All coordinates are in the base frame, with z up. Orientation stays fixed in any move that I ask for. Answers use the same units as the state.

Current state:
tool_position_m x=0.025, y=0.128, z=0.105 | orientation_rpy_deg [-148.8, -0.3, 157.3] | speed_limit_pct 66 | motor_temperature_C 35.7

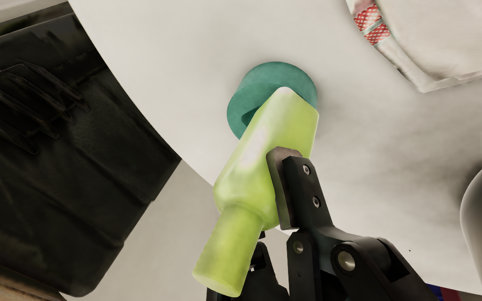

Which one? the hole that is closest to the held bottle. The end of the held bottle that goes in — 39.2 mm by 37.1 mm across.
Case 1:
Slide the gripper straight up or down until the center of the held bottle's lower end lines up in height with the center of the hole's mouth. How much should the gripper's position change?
x=0.000, y=0.000, z=-0.012
